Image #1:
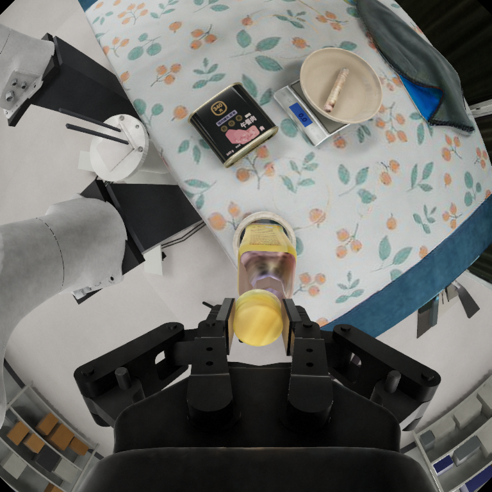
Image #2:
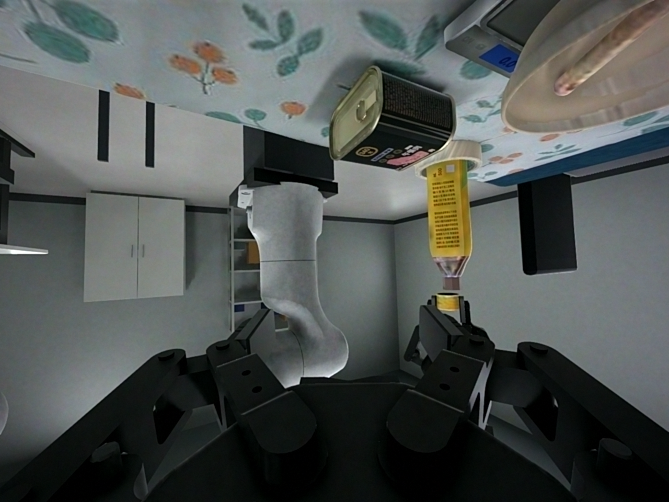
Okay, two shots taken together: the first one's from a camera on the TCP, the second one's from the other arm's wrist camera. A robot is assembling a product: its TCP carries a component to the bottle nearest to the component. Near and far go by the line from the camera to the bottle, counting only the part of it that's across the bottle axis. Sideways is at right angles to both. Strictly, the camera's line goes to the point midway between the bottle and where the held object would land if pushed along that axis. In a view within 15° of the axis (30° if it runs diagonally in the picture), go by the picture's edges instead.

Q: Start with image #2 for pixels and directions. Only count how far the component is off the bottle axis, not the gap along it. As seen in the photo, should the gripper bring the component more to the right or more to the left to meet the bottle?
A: It should bring it more to the right.

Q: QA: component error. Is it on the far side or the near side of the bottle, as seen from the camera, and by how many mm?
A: Far side, 2.5 mm
